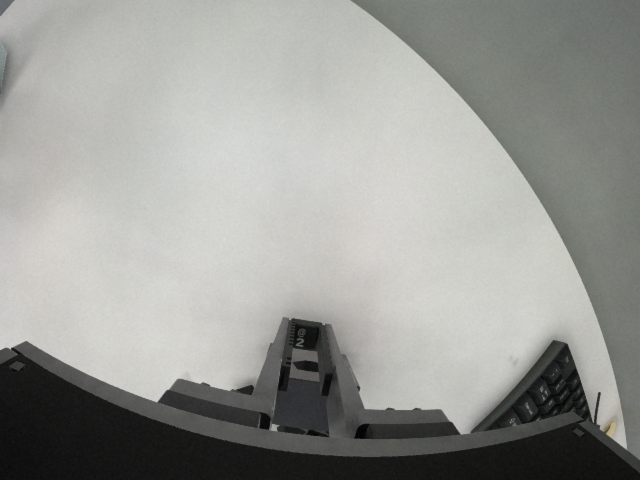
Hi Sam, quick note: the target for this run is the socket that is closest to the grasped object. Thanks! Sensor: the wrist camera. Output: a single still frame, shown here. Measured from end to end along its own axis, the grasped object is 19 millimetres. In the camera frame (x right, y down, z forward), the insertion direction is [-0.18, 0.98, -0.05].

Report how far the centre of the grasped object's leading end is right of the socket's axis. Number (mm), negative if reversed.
-7.0

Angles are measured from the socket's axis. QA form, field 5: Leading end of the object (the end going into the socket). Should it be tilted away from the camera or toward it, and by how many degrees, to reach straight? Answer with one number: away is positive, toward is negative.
-4°

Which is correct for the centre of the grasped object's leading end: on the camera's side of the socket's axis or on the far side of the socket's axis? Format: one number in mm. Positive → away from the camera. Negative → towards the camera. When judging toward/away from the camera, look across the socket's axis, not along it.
-7.5

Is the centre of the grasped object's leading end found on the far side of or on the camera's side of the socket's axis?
camera's side

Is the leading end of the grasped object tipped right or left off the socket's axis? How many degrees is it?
0°

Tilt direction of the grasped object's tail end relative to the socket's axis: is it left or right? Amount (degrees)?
0°

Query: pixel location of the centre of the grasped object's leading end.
(302, 350)

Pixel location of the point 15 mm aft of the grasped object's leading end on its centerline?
(306, 326)

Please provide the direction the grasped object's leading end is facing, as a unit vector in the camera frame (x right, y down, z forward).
[-0.17, 0.99, 0.02]

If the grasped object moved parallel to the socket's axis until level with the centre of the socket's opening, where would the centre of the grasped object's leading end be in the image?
(298, 368)
